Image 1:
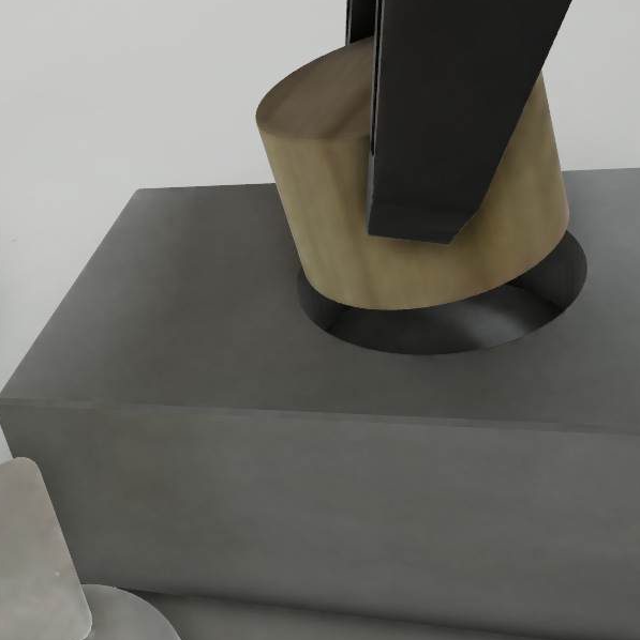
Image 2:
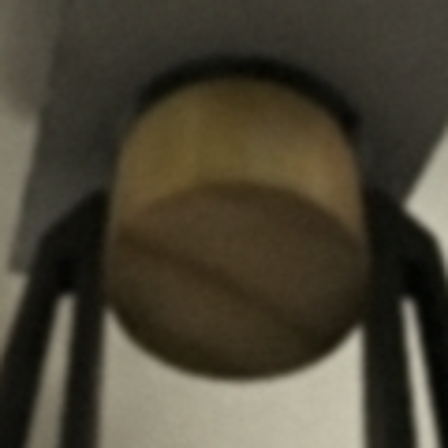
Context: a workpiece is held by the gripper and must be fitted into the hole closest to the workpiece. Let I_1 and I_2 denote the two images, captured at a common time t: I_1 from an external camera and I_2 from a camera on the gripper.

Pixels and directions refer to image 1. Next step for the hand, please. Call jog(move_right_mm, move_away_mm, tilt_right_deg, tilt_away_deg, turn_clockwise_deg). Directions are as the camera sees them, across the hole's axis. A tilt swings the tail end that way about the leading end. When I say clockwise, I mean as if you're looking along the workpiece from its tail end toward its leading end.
jog(0.1, 0.5, 7, -3, 0)
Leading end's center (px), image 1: (431, 237)
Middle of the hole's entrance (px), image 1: (435, 270)
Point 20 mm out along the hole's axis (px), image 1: (420, 123)
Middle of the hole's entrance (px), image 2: (241, 153)
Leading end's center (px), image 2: (236, 177)
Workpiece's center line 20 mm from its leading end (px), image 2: (235, 280)
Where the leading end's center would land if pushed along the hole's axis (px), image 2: (238, 152)
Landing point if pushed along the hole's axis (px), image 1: (435, 272)

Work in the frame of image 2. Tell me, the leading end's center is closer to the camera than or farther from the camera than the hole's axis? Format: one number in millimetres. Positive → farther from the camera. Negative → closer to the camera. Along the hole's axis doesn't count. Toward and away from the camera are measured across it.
-0.1

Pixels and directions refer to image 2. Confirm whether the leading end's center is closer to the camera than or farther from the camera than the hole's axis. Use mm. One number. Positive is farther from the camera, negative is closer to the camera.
-0.1
